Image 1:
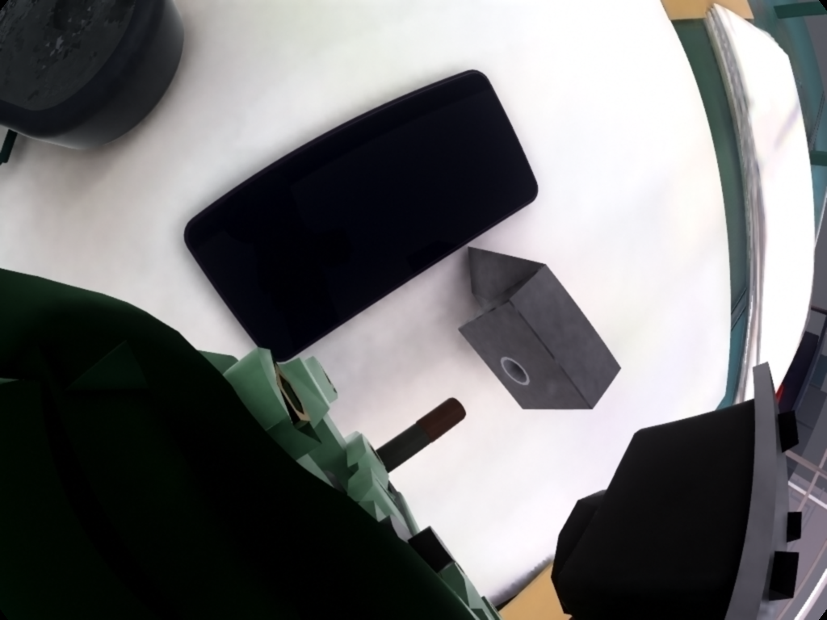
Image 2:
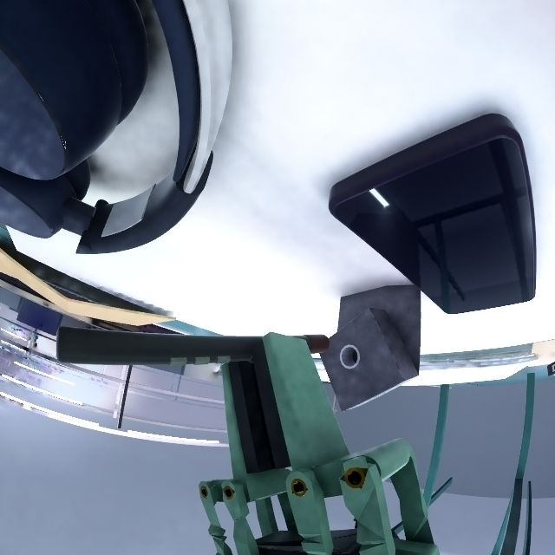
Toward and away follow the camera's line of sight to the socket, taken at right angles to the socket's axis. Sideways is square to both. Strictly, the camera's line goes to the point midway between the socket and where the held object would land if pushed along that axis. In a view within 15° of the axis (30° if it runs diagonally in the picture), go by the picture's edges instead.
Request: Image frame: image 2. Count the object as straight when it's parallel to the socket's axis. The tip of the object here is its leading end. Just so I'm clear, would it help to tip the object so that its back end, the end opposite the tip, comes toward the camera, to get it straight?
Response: No

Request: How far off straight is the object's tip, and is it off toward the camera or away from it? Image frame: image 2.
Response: 10°, away from the camera

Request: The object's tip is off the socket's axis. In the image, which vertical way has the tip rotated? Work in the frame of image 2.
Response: Up

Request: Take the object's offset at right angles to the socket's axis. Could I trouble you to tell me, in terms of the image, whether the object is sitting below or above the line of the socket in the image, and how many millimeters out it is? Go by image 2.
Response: Above, 9.6 mm
